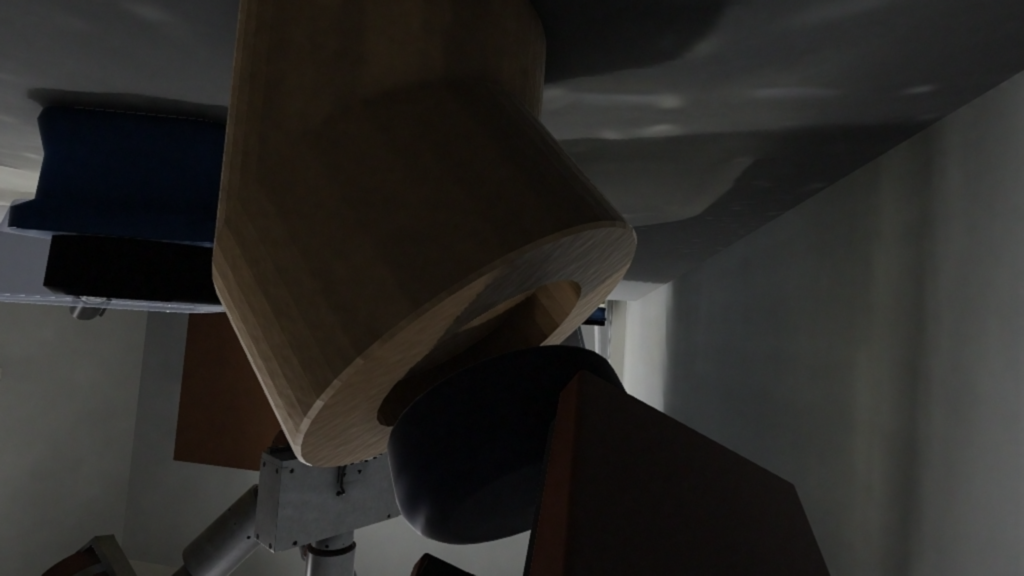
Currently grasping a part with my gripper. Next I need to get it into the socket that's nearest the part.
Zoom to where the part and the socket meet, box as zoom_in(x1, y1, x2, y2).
zoom_in(220, 110, 680, 570)
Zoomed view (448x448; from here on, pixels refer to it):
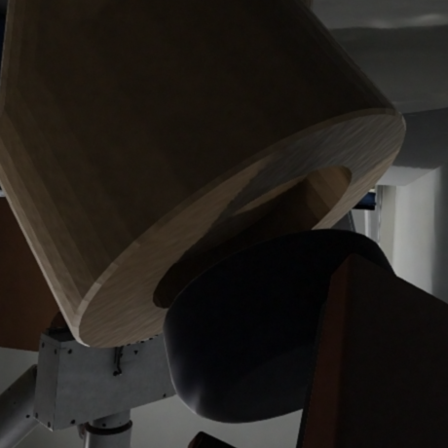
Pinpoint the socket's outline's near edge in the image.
(240, 208)
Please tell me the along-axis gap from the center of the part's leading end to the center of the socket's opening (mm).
8.9 mm
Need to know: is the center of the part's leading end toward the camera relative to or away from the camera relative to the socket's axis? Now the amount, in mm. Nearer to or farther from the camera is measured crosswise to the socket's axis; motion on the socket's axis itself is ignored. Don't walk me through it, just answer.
Away, 0.4 mm
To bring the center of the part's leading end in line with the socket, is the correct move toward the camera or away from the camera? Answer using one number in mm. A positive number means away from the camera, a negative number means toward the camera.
-0.4
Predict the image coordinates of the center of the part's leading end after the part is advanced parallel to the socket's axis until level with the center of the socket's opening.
(245, 250)
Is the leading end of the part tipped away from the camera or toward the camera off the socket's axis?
Away
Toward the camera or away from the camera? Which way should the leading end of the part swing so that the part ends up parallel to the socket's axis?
Toward
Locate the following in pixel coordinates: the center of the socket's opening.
(258, 240)
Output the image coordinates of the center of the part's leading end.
(277, 299)
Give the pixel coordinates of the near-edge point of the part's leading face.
(249, 242)
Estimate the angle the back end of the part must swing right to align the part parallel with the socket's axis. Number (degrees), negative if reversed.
12
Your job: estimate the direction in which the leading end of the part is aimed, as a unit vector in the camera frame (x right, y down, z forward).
[-0.33, -0.71, 0.63]
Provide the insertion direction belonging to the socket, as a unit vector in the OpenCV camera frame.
[-0.56, -0.76, 0.32]
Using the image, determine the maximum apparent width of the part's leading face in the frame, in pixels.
233 px
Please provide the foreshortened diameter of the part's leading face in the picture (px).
108 px
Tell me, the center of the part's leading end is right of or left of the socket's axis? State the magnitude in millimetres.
Left, 2.4 mm
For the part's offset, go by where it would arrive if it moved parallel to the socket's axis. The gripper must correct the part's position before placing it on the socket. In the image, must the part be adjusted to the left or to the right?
To the right
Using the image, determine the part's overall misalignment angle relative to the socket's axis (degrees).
22°
